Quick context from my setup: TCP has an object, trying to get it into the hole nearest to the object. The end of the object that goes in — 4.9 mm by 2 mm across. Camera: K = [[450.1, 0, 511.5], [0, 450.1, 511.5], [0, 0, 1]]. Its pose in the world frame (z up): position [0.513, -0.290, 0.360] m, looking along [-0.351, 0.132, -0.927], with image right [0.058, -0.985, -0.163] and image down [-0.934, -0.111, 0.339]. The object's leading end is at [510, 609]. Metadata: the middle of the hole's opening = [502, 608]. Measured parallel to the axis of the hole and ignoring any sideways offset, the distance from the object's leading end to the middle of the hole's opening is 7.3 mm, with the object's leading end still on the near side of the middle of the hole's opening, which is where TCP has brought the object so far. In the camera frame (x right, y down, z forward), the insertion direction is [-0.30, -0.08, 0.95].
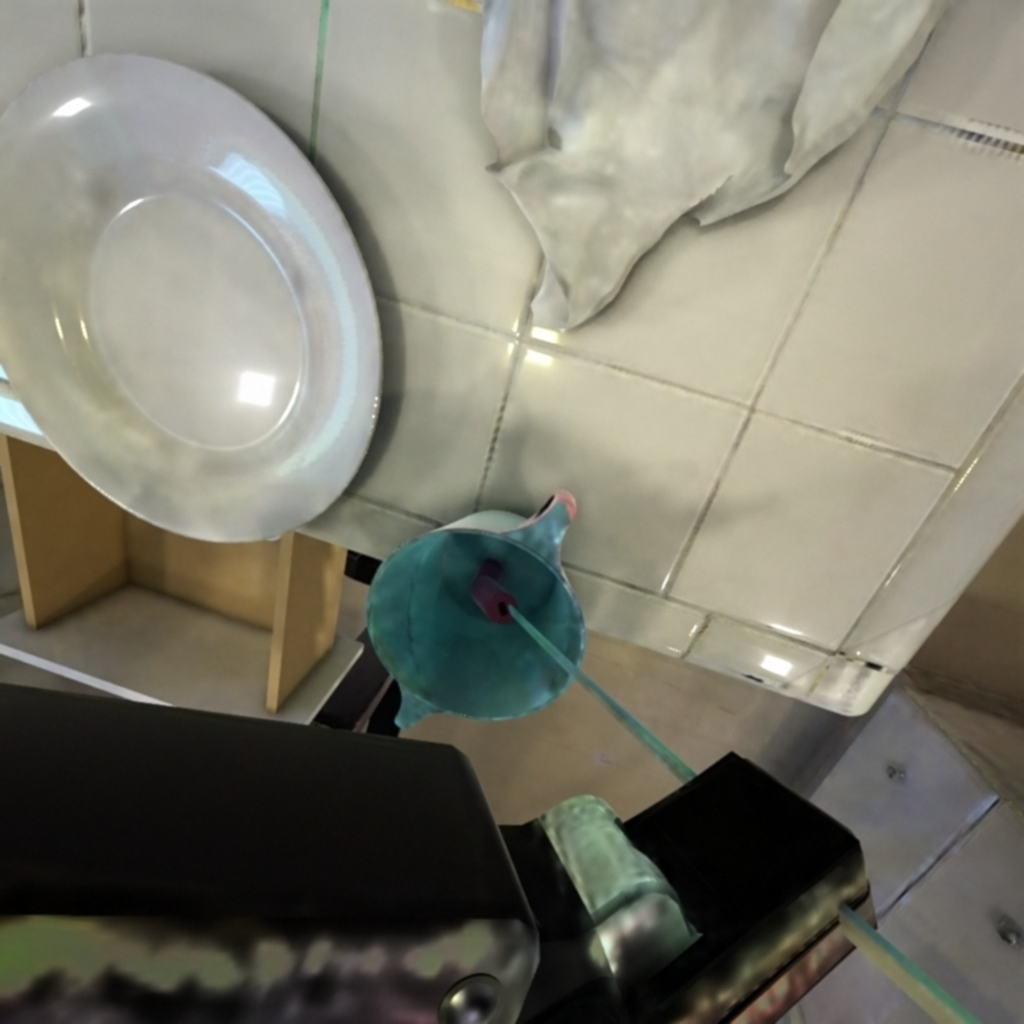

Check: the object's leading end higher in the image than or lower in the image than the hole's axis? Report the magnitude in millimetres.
1.7 mm higher

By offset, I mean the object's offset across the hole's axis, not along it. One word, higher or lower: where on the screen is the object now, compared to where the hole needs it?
higher

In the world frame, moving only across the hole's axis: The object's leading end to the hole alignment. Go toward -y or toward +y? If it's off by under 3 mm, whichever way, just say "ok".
ok

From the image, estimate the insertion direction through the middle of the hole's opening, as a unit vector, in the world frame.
[-0.28, 0.43, -0.86]

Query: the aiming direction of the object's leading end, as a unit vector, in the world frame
[-0.28, 0.44, -0.85]

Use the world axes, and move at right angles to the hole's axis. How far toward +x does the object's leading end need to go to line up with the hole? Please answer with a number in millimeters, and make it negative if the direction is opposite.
-1.6

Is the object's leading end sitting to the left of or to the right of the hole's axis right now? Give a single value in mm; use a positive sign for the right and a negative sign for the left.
1.3

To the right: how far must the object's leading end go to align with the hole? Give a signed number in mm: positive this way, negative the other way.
-1.3

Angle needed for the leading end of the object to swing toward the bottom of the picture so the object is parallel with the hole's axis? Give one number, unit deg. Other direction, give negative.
-0.1

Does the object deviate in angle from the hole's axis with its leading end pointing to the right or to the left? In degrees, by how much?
0.6° left

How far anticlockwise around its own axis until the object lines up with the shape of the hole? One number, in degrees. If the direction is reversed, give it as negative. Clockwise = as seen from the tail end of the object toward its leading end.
-2.6

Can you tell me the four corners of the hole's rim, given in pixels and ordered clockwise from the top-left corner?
[497, 604], [504, 601], [507, 613], [501, 616]

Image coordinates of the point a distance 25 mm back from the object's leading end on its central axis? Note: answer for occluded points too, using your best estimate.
[531, 628]

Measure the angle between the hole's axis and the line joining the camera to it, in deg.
23.3

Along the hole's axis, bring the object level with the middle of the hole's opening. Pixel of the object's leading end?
[505, 604]

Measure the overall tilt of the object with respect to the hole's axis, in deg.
0.6
